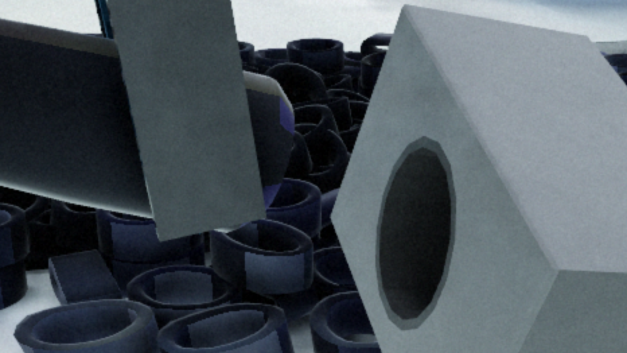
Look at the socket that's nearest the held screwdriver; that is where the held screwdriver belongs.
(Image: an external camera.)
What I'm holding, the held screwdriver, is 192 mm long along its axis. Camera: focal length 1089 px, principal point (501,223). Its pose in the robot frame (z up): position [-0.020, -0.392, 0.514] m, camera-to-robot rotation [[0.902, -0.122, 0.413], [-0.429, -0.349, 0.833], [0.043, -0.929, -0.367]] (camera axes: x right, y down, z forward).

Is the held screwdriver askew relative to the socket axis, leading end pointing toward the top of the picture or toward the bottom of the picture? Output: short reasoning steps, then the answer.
Leading end at (272,158)
30 mm back along its center line: (98,118)
If it were straight, that would be at (93,141)
The difference has a component of 22.6 px toward the top of the picture
At about 6.16 px/mm, that's 22.6 / 6.16 = 3.7 mm
Its tail end leans asin(3.7 / 30) = 7° that way, so its leading end points toward the bottom of the picture
=> down
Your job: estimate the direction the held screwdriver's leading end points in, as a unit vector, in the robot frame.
[0.95, 0.01, -0.32]
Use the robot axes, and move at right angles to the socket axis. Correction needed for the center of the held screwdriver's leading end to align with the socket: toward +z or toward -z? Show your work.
Move toward the bottom of the picture ≈ 11.4 mm, along [-0.19, -0.30, -0.93]
Move away from the viewer ≈ -13.6 mm, along [-0.07, 0.95, -0.29]
z: 11.4 × -0.93 + -13.6 × -0.29 = -6.7 mm
=> -z
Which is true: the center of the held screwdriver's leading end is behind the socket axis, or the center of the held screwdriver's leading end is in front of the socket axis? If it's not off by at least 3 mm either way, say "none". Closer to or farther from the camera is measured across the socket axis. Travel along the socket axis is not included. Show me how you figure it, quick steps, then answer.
Leading end at (272,158), socket at (412,233)
Gap along the axis ≈ 21.8 mm
Pushed straight in, it lands at (387,168)
Its miss has a component of 30.7 px away from the viewer
Scale that way ≈ 2.25 px/mm
Offset = 30.7 / 2.25 = 13.6 mm
=> behind
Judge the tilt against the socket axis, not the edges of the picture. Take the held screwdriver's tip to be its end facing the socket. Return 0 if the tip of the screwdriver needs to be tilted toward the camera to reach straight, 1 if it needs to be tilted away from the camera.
0
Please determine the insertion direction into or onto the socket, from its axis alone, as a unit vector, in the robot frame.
[0.98, 0.01, -0.20]
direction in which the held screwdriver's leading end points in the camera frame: [0.84, 0.18, 0.52]
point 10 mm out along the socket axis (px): (359,230)
